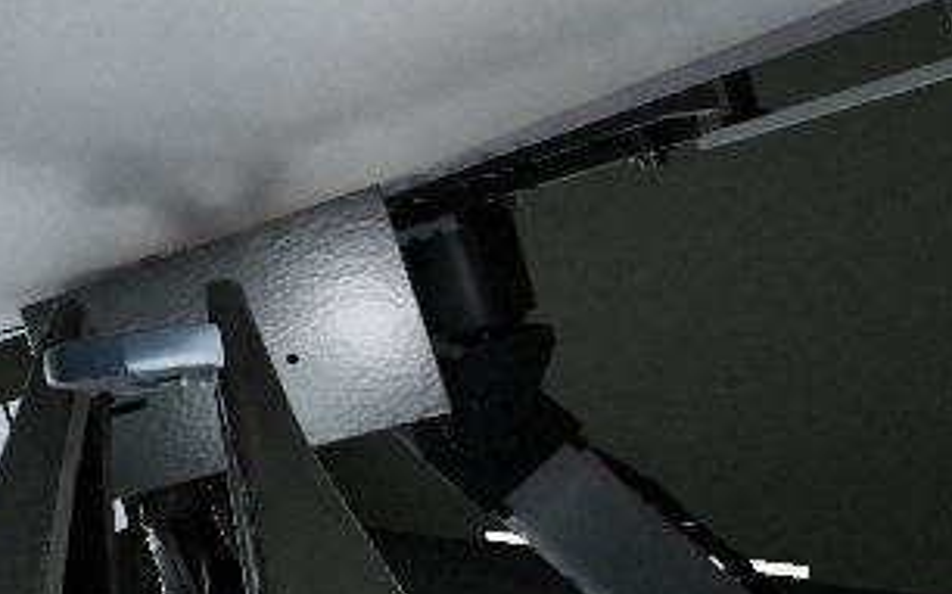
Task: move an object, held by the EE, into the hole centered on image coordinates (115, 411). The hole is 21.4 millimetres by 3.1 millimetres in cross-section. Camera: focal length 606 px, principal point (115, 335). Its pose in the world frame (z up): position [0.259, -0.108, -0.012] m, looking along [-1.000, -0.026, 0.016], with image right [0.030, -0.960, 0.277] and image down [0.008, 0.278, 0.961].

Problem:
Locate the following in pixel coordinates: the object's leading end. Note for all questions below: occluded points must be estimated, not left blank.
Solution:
(177, 382)
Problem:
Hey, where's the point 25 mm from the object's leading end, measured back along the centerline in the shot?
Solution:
(172, 379)
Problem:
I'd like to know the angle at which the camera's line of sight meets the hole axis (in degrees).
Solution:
16
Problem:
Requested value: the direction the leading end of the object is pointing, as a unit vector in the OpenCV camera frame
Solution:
[0.15, 0.10, 0.98]
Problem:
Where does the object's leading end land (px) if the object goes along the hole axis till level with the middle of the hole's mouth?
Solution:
(184, 372)
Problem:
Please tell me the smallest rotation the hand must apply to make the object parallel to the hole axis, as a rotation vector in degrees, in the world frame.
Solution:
[2, -9, 5]
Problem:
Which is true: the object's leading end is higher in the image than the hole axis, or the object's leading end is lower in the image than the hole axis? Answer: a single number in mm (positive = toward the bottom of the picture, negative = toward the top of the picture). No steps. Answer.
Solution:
-14.2
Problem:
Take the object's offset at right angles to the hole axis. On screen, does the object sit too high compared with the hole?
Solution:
Yes
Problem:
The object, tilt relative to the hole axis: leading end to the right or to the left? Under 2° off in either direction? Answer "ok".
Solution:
left
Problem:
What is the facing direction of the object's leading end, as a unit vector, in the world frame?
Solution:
[-0.98, -0.14, 0.16]
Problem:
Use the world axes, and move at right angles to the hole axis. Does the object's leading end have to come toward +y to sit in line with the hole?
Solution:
yes
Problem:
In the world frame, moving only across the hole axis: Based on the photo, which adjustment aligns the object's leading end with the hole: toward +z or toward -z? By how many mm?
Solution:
7.0 mm +z
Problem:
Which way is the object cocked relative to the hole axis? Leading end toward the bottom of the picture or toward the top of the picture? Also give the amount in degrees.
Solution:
10° down
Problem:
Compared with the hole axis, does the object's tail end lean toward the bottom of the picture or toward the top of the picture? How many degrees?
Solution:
10° up
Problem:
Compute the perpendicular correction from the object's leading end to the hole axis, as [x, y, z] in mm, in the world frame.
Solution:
[-6.2, 25.5, 7.0]
